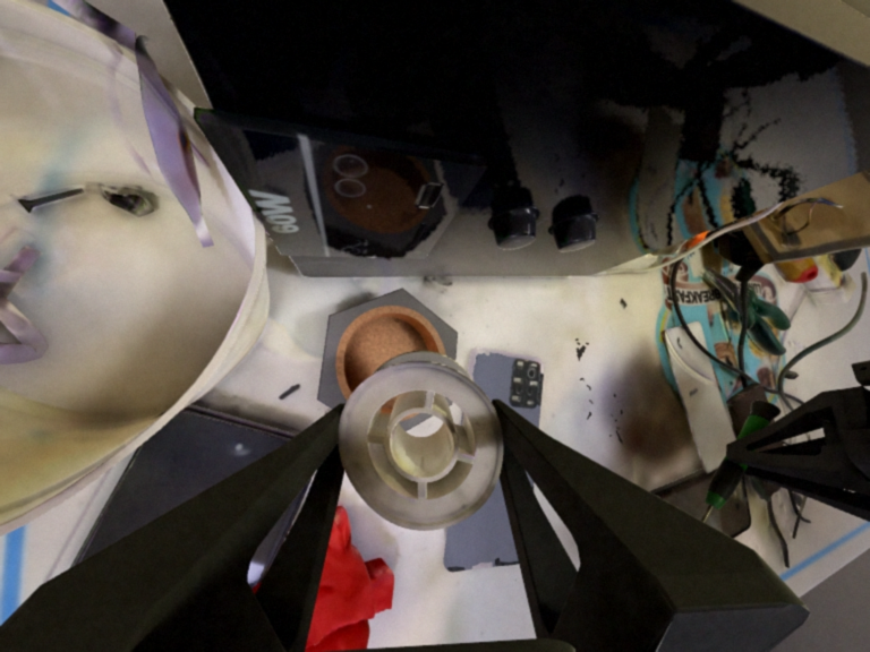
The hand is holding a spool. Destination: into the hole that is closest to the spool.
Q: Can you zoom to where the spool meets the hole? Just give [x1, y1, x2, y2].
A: [240, 230, 560, 550]
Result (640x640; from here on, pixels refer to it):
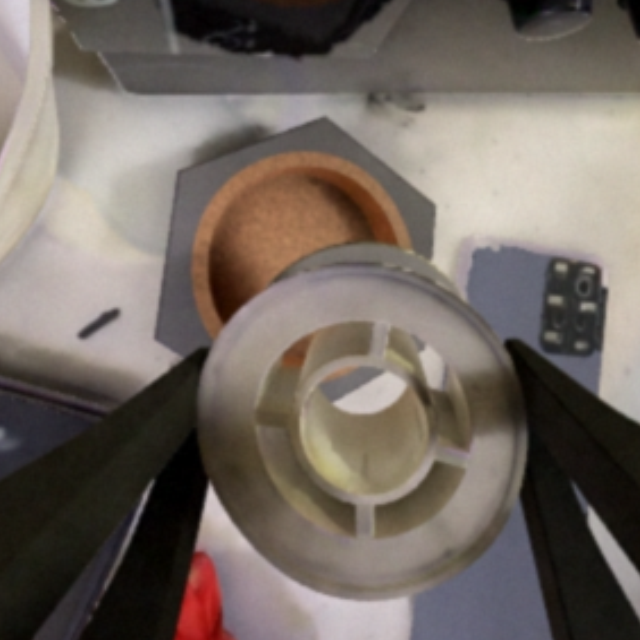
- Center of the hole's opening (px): [309, 265]
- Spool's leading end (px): [363, 369]
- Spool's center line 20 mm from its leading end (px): [362, 401]
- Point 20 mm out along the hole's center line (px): [326, 267]
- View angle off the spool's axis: 17°
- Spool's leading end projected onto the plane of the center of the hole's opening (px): [321, 342]

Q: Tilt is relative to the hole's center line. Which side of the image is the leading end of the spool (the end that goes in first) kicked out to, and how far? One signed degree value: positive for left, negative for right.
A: -19°

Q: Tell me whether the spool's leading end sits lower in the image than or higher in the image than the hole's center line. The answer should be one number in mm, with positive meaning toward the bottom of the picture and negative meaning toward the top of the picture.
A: 22.4

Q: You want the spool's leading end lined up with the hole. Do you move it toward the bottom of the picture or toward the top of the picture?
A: Up

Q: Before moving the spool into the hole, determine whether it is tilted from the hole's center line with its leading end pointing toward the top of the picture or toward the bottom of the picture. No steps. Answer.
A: Up

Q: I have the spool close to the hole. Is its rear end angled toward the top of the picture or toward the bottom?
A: Bottom

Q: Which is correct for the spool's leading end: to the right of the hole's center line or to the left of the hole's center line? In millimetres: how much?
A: 3.9 mm right

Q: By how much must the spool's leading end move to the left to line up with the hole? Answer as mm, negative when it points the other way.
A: 3.9
